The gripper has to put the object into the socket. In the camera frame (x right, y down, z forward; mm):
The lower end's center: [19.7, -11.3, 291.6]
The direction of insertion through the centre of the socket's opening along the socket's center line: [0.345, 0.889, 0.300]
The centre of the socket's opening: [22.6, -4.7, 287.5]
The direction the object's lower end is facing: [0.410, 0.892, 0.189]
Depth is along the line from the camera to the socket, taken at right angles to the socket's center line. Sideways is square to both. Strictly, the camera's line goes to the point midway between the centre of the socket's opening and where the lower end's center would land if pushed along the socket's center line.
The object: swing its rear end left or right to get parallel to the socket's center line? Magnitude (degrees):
Right, 4°
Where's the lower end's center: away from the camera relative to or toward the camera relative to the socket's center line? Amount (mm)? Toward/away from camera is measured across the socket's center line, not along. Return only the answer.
Away, 6.1 mm
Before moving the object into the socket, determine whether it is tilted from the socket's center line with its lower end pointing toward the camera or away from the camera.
Toward
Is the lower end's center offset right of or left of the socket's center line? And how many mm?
Left, 0.8 mm
